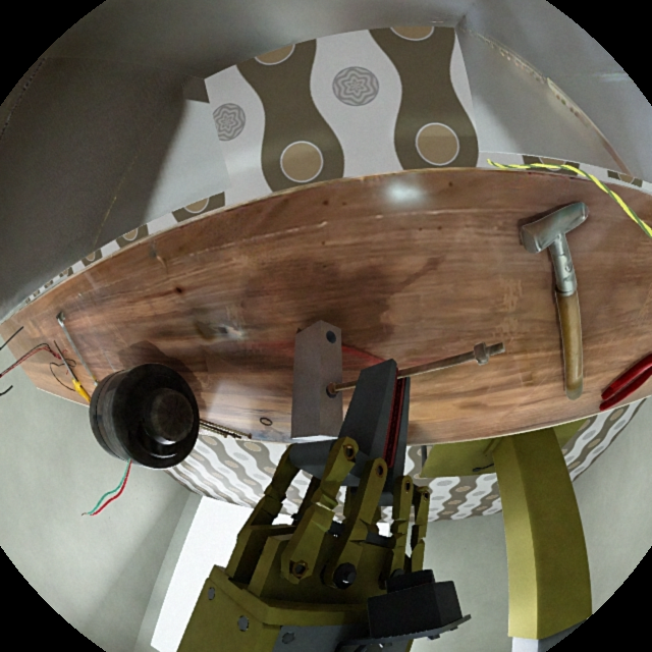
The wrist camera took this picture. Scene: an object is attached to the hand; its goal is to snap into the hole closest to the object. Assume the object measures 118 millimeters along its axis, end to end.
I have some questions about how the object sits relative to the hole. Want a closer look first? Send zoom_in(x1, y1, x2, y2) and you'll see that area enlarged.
zoom_in(280, 330, 390, 440)
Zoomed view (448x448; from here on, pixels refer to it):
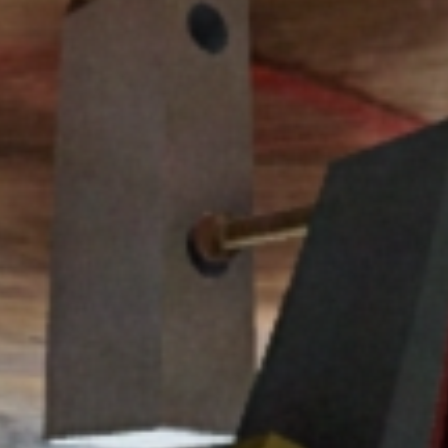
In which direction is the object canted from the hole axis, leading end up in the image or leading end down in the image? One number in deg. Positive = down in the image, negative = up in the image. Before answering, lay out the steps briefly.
Leading end at (207, 238)
10 mm back along its center line: (248, 230)
If it were straight, that would be at (248, 225)
The difference has a component of 4.4 px down in the image
At about 5.99 px/mm, that's 4.4 / 5.99 = 0.7 mm
Its rear end leans asin(0.7 / 10) = 4° that way, so its leading end points up in the image
So: -4
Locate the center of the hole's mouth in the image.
(209, 249)
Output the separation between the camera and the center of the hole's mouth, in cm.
19.2 cm
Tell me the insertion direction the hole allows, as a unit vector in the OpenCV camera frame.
[-0.65, 0.36, 0.66]
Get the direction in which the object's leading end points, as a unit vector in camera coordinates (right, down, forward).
[-0.66, 0.29, 0.70]
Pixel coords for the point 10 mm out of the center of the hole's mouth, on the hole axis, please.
(249, 237)
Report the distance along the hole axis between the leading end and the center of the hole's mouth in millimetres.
0.4 mm
